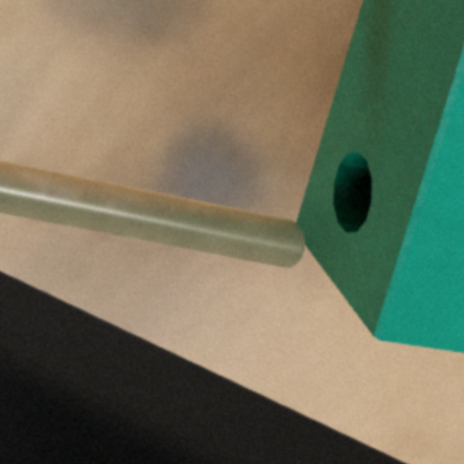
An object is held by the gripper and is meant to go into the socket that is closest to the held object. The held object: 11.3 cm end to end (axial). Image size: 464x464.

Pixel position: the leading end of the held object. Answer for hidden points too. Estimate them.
(293, 244)
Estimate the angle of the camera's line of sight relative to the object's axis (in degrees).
54
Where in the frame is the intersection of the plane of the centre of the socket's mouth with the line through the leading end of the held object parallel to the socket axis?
(359, 255)
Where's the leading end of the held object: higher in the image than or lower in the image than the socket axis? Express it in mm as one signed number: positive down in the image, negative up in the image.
5
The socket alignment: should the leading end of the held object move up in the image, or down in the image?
up
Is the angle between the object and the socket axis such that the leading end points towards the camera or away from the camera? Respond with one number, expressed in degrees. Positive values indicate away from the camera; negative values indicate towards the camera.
10
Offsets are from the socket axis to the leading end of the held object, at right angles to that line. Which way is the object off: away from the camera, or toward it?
toward
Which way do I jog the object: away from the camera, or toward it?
away
